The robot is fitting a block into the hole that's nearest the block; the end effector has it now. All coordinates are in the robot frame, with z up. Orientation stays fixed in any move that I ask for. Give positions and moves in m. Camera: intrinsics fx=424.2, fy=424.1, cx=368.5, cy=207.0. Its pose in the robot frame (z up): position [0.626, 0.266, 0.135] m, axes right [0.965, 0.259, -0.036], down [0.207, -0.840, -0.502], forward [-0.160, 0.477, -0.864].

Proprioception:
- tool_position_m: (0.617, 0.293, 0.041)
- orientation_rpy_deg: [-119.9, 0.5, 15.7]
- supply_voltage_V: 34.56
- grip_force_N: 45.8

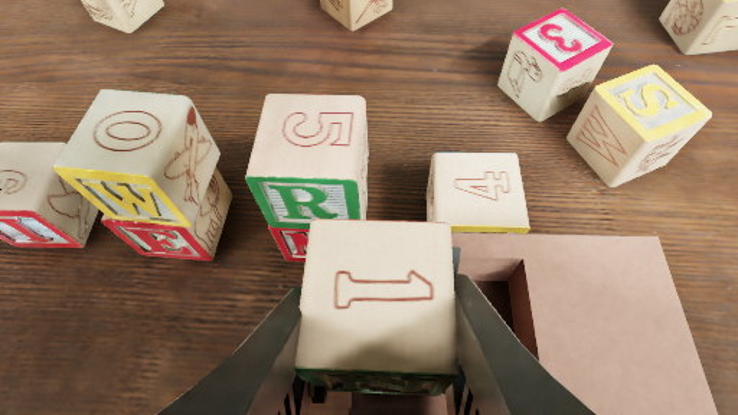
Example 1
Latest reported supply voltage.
34.56 V
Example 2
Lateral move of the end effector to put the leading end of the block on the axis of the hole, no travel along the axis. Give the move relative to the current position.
(0.021, 0.009, 0.000)
